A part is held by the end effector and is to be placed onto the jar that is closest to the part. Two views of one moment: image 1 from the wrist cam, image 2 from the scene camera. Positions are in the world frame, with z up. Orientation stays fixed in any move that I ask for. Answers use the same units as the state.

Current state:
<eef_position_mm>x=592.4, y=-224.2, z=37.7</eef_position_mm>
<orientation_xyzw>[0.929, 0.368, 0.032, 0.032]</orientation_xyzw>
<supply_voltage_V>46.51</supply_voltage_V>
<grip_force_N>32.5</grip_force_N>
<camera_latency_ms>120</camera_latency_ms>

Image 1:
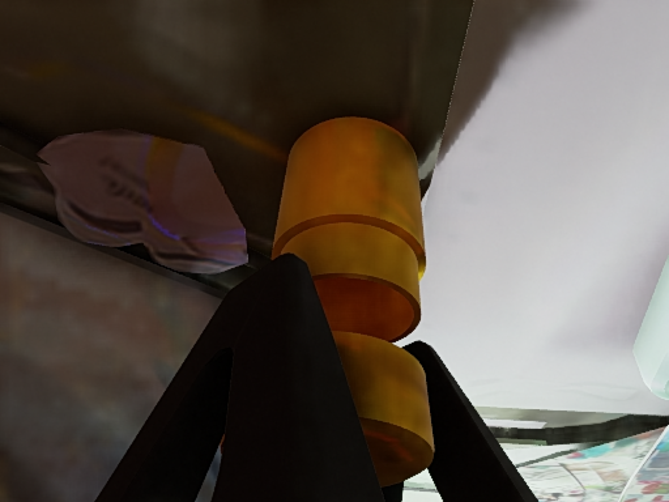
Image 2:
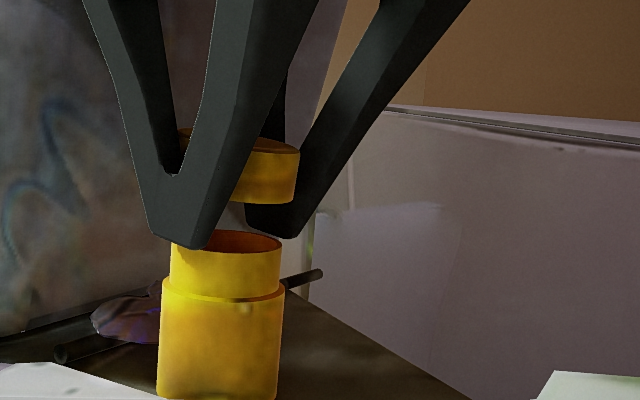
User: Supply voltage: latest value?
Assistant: 46.51 V
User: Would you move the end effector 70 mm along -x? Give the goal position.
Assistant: x=522.4, y=-224.2, z=37.7
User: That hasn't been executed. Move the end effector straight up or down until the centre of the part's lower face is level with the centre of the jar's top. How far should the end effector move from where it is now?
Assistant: x=0.0, y=0.0, z=-11.5
